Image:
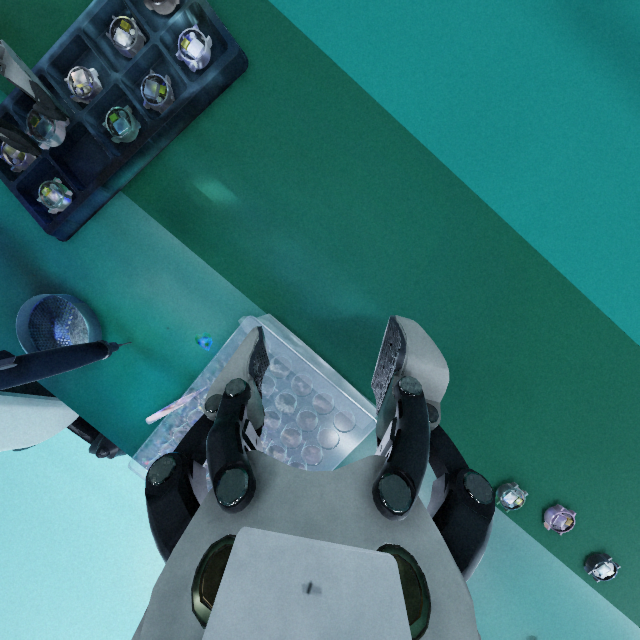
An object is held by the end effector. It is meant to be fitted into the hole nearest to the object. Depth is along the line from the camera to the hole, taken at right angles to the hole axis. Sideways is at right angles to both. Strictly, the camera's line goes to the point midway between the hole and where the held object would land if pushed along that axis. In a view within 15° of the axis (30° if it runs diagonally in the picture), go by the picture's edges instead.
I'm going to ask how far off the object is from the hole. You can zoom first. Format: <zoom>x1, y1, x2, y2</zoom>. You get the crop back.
<zoom>0, 70, 180, 250</zoom>
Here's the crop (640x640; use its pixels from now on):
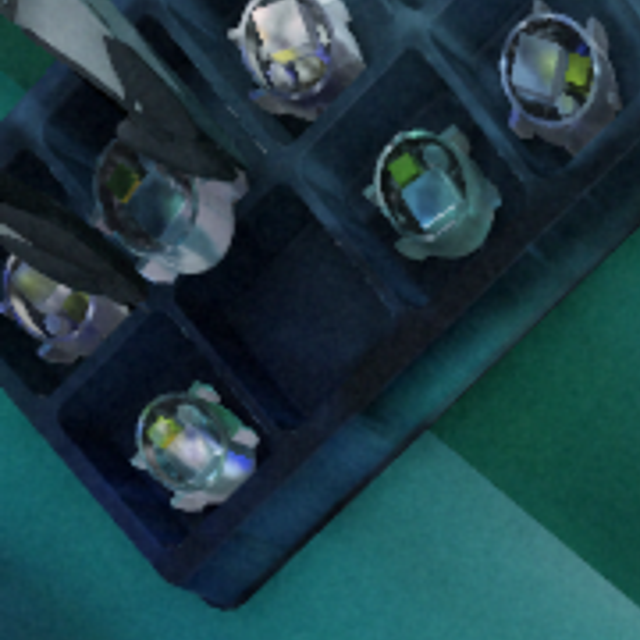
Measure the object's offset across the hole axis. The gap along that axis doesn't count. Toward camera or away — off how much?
13.4 mm away from the camera.
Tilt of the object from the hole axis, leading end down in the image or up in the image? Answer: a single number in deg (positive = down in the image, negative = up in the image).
0
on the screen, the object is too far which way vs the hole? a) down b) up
b
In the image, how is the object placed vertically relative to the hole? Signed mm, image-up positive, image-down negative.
+10.3 mm
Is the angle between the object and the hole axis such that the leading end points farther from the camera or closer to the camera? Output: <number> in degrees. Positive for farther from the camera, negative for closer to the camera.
0
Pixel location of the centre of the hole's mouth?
x=285, y=308
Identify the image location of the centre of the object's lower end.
x=186, y=217
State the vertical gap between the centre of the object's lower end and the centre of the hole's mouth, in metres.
0.0205
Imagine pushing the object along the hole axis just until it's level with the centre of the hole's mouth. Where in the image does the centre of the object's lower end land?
x=261, y=262
